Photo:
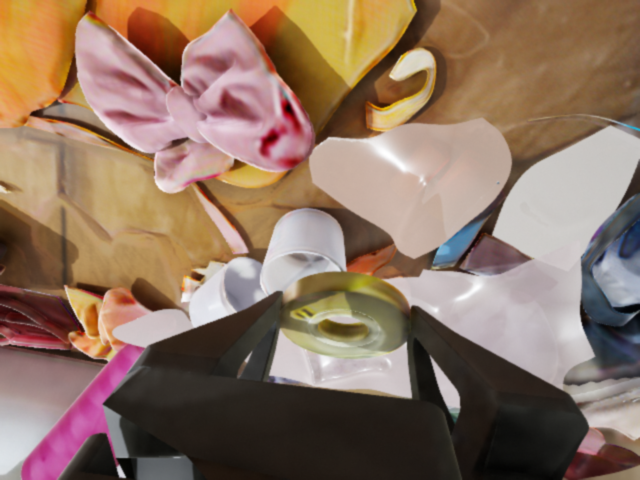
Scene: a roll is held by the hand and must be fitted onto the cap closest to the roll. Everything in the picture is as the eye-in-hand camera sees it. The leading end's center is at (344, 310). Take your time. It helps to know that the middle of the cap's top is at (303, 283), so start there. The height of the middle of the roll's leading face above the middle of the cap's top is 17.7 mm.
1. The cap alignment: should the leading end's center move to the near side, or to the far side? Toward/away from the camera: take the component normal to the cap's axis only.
Far side
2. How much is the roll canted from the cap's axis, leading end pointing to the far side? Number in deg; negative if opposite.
-7
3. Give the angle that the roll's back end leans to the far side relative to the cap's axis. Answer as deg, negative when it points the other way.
+7
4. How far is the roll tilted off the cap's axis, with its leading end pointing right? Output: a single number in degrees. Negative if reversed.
+4
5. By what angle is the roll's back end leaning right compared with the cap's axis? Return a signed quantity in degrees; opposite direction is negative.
-4
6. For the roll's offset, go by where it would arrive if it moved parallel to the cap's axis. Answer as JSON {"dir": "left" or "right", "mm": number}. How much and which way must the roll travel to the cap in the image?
{"dir": "left", "mm": 20.0}
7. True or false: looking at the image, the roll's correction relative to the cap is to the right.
False
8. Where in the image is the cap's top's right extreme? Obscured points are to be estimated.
(347, 285)
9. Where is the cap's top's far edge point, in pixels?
(303, 311)
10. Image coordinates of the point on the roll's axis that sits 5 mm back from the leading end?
(343, 320)
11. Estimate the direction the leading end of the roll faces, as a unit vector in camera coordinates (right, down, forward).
[0.11, -0.73, 0.68]
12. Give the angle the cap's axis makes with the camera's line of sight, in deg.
47°
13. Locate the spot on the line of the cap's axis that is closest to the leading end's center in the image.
(300, 312)
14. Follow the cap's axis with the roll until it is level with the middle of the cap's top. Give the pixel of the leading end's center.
(344, 281)
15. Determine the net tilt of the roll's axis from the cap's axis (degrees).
8°
